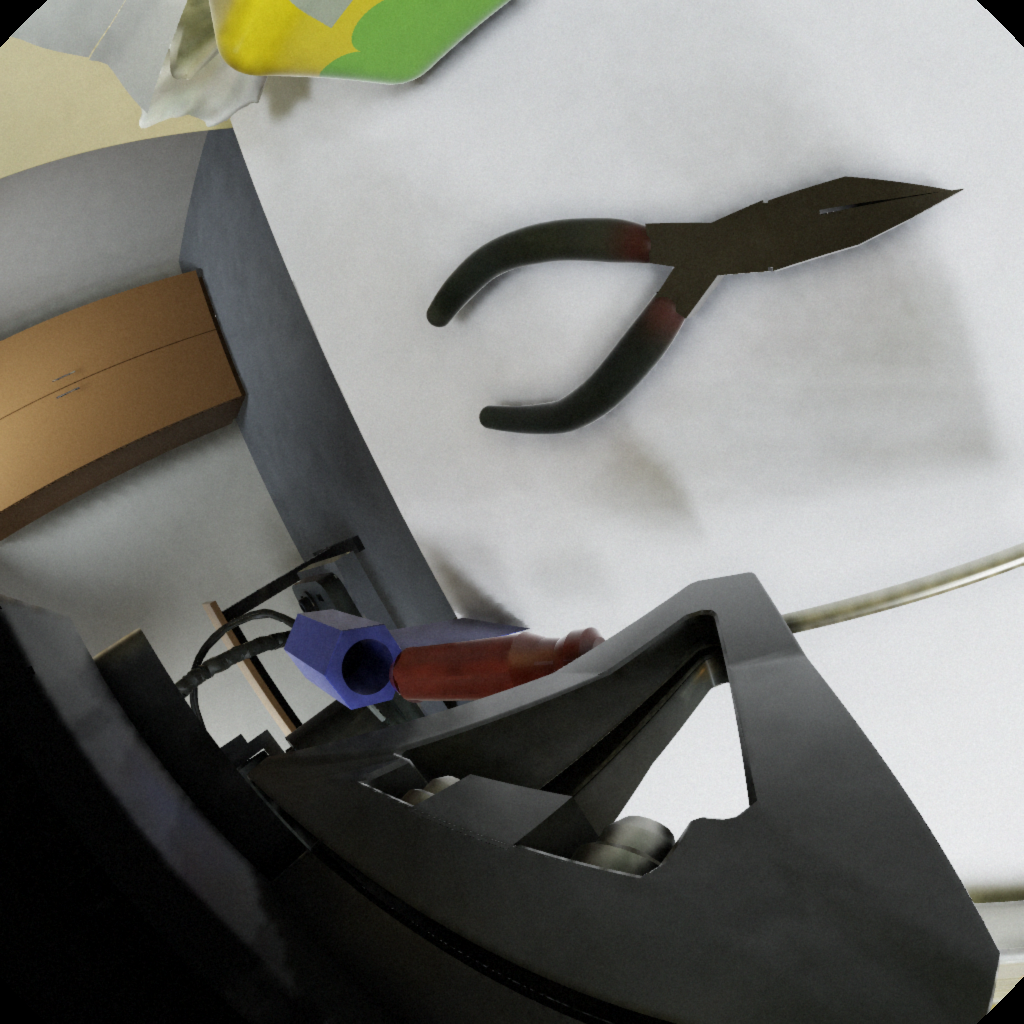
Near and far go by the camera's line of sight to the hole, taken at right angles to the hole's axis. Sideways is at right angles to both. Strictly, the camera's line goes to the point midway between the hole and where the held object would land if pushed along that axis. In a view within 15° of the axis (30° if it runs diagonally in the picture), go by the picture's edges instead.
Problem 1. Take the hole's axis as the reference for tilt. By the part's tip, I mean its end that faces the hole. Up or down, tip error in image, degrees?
Down 16°

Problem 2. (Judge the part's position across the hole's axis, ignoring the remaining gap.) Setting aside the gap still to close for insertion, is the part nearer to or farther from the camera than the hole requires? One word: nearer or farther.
farther

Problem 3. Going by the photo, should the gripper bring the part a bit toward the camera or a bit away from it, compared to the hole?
A bit toward the camera, 4.5 mm.

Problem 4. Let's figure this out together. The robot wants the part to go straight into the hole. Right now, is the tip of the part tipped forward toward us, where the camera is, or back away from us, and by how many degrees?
Forward toward us, 3 degrees.

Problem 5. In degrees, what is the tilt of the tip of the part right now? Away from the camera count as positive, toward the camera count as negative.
-3°

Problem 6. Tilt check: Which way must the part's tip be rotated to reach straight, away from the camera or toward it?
The tip must be rotated 3° away from the camera.
